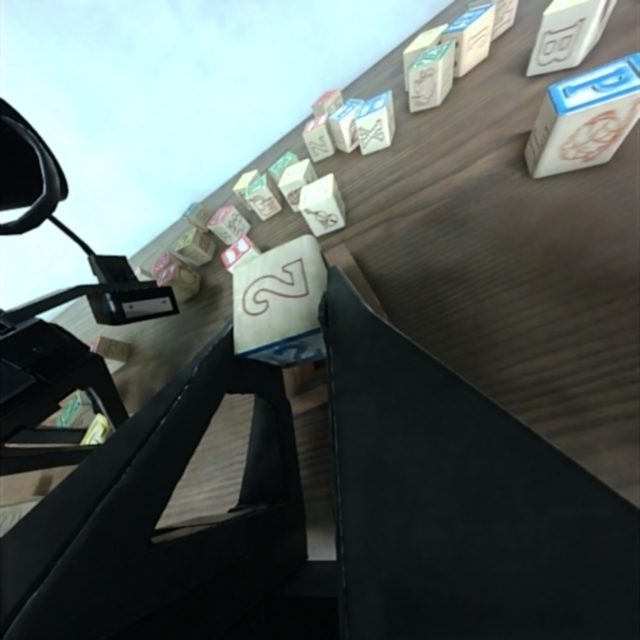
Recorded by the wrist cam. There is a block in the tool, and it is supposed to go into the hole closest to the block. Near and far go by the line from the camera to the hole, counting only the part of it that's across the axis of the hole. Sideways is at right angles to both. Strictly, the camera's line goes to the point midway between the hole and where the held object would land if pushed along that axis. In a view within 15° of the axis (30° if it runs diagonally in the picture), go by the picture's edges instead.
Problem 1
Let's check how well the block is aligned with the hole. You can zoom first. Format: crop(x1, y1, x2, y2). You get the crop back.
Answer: crop(210, 240, 430, 460)
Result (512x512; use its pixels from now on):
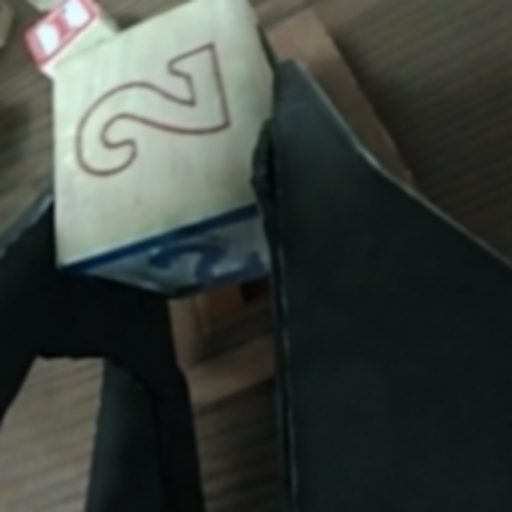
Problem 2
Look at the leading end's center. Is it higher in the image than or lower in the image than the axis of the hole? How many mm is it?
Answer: lower, 0.1 mm
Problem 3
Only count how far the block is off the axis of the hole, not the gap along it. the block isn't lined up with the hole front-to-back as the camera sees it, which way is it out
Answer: forward, toward the camera
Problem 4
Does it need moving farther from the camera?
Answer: Yes.
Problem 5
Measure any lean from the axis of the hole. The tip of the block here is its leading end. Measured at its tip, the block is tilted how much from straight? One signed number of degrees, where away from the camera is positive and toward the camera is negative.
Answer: +9°
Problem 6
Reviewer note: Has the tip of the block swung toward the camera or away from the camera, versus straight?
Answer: The tip has swung 9° away from the camera.
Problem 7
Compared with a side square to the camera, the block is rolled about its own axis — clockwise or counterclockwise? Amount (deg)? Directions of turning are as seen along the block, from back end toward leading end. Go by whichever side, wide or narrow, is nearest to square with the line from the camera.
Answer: clockwise, 34°
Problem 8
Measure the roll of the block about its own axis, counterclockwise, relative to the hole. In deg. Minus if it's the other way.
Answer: -8
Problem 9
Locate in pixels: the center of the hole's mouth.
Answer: (259, 216)
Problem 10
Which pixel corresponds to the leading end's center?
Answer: (237, 197)
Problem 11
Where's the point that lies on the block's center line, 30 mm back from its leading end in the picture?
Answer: (146, 117)
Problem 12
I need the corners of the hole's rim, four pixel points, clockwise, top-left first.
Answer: (183, 190), (300, 126), (357, 250), (212, 317)
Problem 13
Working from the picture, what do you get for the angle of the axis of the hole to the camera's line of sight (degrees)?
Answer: 34°
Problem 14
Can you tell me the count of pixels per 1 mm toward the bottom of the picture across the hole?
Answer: 4.8
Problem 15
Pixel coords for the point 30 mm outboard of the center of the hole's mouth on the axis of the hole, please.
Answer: (179, 146)
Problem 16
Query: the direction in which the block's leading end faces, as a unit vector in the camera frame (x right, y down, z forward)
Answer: [0.33, 0.34, 0.88]
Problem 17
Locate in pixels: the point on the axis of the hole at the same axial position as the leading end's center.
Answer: (224, 185)
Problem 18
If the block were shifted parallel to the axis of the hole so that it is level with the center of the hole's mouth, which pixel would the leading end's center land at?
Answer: (271, 227)
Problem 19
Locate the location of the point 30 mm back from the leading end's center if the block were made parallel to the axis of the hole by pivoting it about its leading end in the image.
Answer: (128, 101)
